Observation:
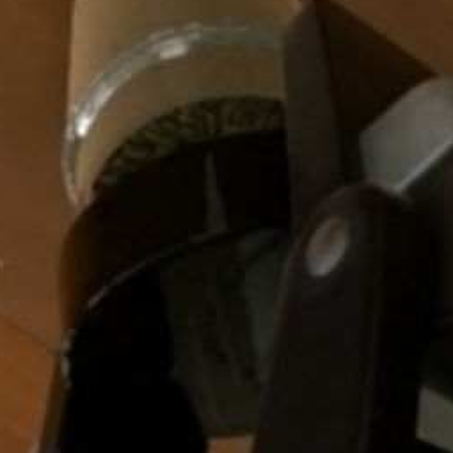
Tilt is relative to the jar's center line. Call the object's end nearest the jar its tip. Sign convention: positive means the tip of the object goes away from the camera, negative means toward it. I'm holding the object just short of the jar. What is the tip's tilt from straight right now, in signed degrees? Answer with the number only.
-11
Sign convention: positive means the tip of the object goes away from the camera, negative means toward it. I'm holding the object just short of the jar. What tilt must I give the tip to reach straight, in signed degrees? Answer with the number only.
11
